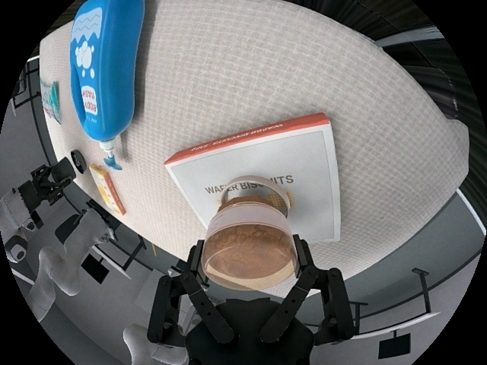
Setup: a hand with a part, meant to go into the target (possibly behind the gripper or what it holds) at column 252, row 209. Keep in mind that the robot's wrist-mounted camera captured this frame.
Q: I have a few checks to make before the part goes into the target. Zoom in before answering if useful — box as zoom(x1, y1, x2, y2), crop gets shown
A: zoom(180, 130, 320, 270)
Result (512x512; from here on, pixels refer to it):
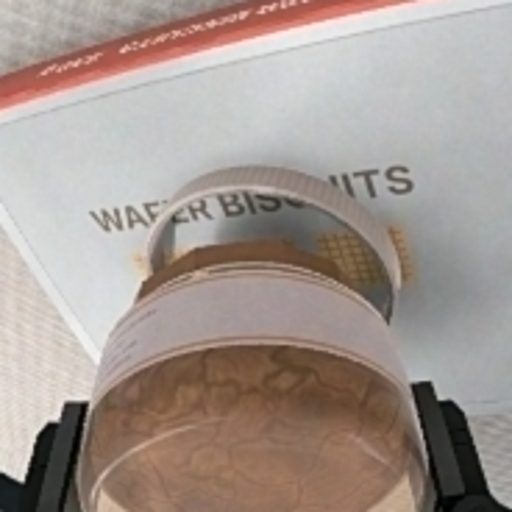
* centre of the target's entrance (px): (265, 292)
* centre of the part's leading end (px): (249, 344)
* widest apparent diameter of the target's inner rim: 244 px
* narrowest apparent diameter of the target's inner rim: 167 px
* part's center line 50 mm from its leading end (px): (251, 481)
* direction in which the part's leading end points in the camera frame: [0.01, -0.48, 0.88]
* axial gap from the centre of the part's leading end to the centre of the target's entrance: 18.6 mm
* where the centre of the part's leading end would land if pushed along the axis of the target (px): (263, 300)
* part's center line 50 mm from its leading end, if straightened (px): (198, 488)

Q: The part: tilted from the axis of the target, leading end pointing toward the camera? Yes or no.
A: no

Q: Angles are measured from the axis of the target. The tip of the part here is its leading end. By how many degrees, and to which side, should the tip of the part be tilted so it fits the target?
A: 13° to the right

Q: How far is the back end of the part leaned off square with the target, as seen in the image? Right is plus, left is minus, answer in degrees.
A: 13°

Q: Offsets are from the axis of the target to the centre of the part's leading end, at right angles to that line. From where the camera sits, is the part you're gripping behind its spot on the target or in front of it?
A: Behind

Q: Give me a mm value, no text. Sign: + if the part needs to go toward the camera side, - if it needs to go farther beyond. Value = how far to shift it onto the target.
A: 4.0
